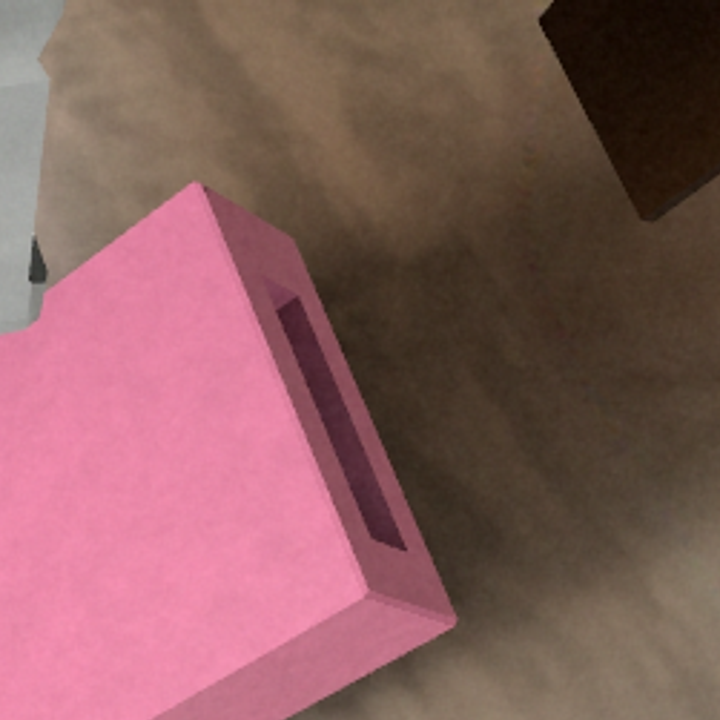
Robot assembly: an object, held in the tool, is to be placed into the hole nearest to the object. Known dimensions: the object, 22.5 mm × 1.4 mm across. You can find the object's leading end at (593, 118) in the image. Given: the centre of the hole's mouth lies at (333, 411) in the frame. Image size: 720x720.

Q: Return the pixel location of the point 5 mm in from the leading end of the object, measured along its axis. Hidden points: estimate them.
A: (644, 71)
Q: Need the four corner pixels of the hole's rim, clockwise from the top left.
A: (260, 273), (298, 295), (408, 552), (371, 538)
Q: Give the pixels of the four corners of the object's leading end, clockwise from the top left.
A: (536, 18), (548, 22), (653, 224), (641, 221)
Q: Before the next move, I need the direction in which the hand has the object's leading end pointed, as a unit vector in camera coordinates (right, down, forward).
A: [-0.52, 0.48, 0.71]
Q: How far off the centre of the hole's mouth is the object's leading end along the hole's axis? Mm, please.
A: 33.3 mm
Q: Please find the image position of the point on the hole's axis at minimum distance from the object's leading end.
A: (671, 194)
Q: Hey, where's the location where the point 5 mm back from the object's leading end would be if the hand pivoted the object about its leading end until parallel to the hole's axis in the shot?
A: (654, 77)
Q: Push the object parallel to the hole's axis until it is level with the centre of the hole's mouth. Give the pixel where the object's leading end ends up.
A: (237, 359)
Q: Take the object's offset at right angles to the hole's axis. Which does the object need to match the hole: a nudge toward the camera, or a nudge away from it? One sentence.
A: It needs a nudge away from the camera.
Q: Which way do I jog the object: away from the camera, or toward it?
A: away
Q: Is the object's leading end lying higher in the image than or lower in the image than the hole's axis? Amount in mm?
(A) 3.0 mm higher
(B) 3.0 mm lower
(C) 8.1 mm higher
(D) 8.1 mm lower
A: C
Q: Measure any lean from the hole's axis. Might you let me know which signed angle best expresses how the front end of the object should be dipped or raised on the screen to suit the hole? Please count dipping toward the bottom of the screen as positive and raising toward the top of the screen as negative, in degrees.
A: -8°
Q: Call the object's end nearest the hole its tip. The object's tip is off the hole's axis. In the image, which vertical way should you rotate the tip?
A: Up
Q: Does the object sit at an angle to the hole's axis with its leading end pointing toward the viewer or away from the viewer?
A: away
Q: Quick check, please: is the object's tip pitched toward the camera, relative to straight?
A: No
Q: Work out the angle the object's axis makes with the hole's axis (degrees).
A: 18°
